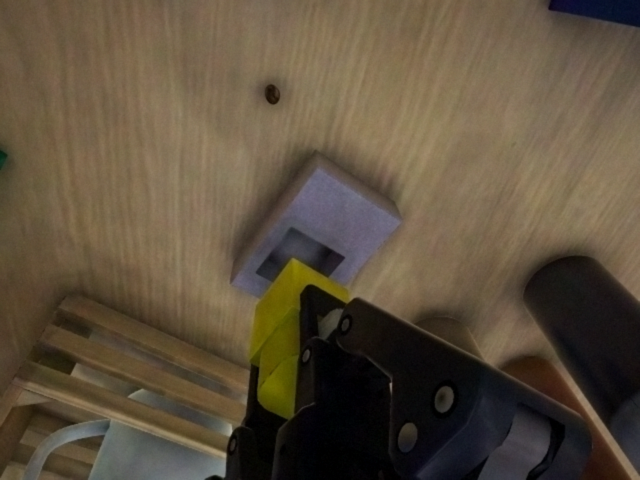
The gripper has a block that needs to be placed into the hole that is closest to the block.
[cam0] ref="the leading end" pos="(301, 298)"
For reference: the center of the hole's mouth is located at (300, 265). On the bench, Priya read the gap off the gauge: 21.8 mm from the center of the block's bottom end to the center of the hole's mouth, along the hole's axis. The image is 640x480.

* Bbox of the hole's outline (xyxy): [254, 226, 345, 300]
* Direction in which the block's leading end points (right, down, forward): [-0.06, -0.43, 0.90]
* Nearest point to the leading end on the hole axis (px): (301, 293)
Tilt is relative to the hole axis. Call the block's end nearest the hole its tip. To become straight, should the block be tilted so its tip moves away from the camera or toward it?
It should be tilted so its tip moves toward the camera.
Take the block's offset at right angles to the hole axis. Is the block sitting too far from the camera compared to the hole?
Yes
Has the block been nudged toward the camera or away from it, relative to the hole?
Away from it
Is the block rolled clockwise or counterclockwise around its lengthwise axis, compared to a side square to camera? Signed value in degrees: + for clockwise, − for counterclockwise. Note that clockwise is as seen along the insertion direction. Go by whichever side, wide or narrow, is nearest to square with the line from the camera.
+36
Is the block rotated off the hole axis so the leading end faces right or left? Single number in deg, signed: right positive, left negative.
0
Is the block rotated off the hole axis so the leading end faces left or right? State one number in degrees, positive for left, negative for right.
0
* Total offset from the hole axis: 3 mm
